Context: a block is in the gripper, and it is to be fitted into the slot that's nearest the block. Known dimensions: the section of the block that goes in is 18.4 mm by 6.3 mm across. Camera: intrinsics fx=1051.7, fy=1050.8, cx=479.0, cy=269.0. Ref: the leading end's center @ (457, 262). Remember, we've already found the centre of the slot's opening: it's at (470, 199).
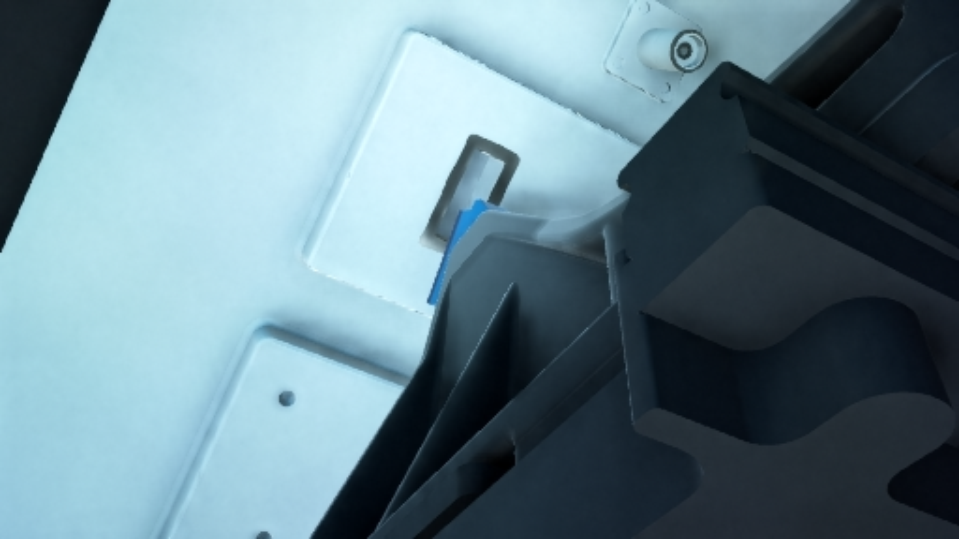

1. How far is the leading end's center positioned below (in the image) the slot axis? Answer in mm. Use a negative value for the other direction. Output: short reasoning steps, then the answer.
Leading end at (457, 262), slot at (470, 199)
Gap along the axis ≈ 15.0 mm
Pushed straight in, it lands at (436, 245)
Its miss has a component of 43.9 px down in the image
Scale that way ≈ 4.92 px/mm
Offset = 43.9 / 4.92 = 8.9 mm
=> 8.9
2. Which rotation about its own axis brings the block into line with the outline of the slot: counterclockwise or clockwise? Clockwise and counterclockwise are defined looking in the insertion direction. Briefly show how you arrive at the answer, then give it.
Across its leading end, its midline runs from (441, 308) to (474, 216)
Matched to the slot, that would run from (439, 307) to (475, 216)
So it's rolled about 2° counterclockwise
=> clockwise
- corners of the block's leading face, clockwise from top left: (459, 209), (488, 222), (456, 314), (426, 302)
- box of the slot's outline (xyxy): [433, 147, 507, 250]
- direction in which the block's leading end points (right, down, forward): [-0.38, -0.04, 0.92]
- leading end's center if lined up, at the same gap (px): (494, 212)
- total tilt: 11°
